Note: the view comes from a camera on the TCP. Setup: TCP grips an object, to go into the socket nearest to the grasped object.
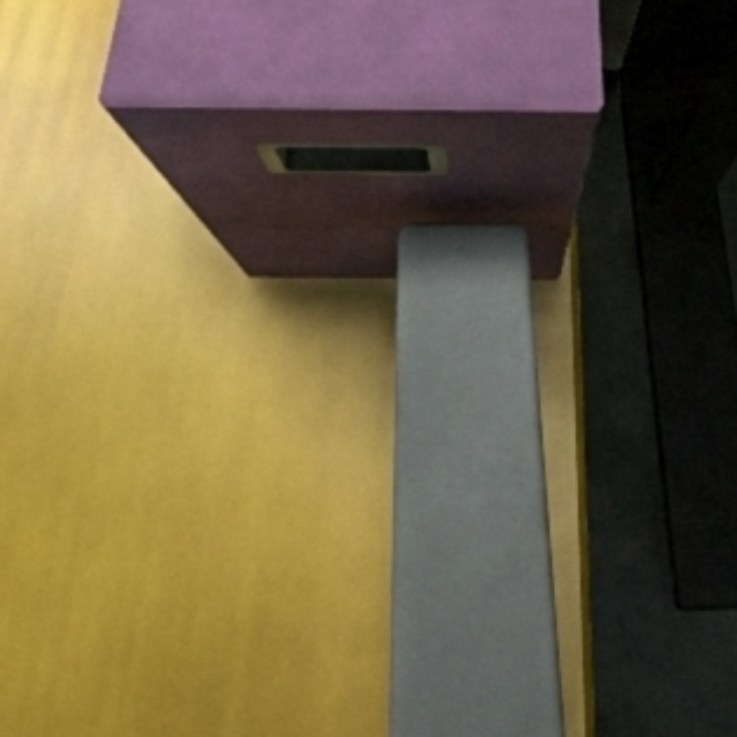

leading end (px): [461, 233]
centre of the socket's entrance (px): [354, 160]
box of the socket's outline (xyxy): [273, 146, 431, 172]
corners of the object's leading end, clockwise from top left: [398, 220], [521, 212], [523, 245], [404, 253]
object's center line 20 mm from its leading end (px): [465, 393]
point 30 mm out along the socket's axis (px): [329, 458]
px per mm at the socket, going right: 8.8
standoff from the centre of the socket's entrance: 3.3 mm
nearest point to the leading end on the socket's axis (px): [352, 189]
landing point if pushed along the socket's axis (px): [462, 207]

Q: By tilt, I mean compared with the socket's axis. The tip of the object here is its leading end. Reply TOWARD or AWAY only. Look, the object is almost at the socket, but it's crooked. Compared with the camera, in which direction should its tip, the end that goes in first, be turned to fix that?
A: TOWARD

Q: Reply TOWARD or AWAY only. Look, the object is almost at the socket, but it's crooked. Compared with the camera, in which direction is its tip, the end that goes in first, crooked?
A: AWAY

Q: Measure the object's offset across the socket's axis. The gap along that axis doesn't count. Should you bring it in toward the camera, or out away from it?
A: In toward the camera

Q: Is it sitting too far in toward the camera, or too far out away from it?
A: Too far out away from it

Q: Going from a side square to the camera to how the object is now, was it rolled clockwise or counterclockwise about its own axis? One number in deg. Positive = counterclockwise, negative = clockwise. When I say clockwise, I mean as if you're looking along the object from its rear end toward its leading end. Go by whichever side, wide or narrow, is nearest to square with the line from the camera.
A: +3

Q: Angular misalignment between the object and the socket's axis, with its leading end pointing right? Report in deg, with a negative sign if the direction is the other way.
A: -2

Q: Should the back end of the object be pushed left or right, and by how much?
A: Left, 2°

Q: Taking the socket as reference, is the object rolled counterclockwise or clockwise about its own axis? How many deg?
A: 3° counterclockwise

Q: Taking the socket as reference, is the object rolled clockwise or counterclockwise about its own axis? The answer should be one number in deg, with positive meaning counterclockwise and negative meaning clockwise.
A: +3
